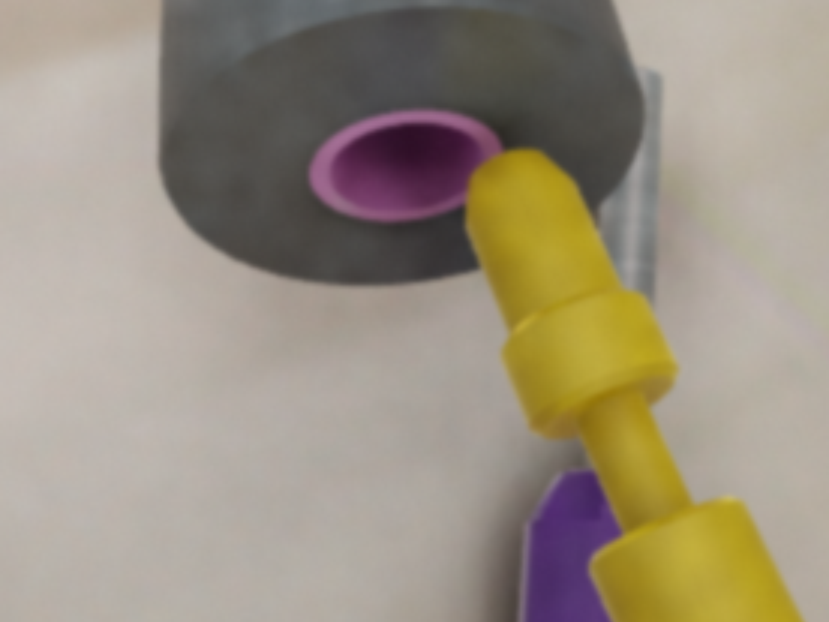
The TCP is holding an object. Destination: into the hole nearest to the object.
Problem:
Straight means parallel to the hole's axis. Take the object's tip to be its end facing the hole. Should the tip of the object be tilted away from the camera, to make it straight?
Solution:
Yes
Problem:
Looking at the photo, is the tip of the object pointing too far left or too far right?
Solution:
It's pointing too far left.
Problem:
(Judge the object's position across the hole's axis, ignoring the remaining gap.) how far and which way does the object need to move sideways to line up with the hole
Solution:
6 mm left
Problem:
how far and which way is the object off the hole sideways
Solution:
6 mm right
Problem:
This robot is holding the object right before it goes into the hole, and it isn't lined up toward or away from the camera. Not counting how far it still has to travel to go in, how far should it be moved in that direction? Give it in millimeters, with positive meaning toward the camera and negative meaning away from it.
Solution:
-2 mm
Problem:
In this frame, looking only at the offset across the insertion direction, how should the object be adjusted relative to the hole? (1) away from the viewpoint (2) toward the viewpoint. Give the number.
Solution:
1
